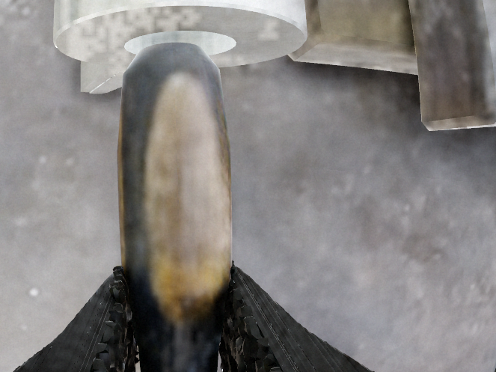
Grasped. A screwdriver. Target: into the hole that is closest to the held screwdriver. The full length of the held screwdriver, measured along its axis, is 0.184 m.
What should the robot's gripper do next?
Swing the screwdriver's tail end 6° to the far side, pivoting on its leading end. Shift the screwdriver 2.2 mm right and 5.5 mm to the far side. Then guide it straight in.
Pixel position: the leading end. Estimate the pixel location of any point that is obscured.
[170, 49]
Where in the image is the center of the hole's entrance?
[180, 46]
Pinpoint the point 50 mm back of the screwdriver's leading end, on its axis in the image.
[176, 280]
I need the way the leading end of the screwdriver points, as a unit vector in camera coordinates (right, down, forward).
[-0.02, -1.00, 0.07]
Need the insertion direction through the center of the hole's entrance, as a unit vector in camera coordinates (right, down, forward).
[-0.01, -1.00, -0.03]
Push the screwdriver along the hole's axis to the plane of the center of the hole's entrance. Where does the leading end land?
[170, 40]
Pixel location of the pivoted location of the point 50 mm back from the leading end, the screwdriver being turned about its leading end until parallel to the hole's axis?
[173, 274]
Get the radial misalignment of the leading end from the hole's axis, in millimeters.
6.0 mm
